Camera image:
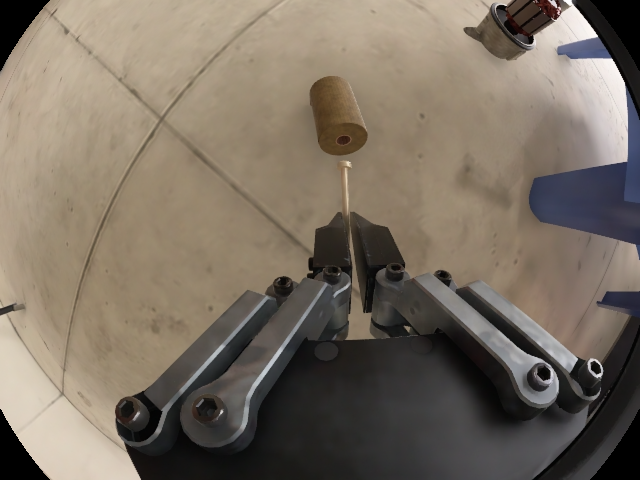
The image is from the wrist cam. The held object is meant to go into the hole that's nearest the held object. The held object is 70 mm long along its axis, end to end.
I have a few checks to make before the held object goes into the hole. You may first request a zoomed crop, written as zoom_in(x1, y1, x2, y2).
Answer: zoom_in(260, 90, 400, 230)
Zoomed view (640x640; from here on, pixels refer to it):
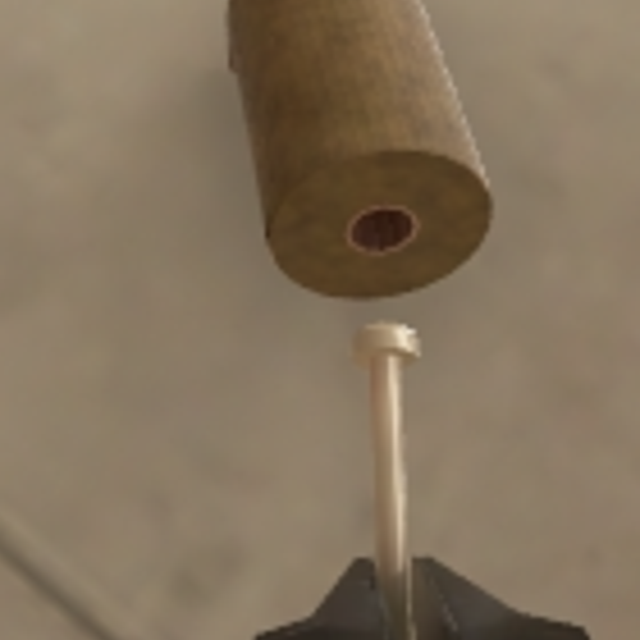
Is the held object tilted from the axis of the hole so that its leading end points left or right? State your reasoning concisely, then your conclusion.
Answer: Leading end at (383, 332)
30 mm back along its center line: (392, 577)
If it were straight, that would be at (432, 553)
The difference has a component of 46.5 px left
At about 8.99 px/mm, that's 46.5 / 8.99 = 5.2 mm
Its tail end leans asin(5.2 / 30) = 10° that way, so its leading end points right
Answer: Right
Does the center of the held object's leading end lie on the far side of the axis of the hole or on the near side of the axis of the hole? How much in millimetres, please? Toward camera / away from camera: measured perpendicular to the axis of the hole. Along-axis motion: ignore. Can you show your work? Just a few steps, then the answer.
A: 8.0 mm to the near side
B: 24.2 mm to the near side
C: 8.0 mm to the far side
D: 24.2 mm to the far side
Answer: Leading end at (383, 332), hole at (382, 229)
Gap along the axis ≈ 22.9 mm
Pushed straight in, it lands at (350, 197)
Its miss has a component of 39.1 px to the near side
Scale that way ≈ 4.89 px/mm
Offset = 39.1 / 4.89 = 8.0 mm
Answer: A
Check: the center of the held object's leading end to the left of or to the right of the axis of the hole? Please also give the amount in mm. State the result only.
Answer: Left, 3.0 mm
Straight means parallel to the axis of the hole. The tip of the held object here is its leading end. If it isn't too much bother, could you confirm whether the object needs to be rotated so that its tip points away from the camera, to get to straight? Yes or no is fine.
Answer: Yes
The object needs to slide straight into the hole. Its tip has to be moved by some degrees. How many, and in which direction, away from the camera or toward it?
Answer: 13 degrees, away from the camera.
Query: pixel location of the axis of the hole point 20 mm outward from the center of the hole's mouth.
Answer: (411, 344)
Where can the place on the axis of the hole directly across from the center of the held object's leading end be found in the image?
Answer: (415, 362)
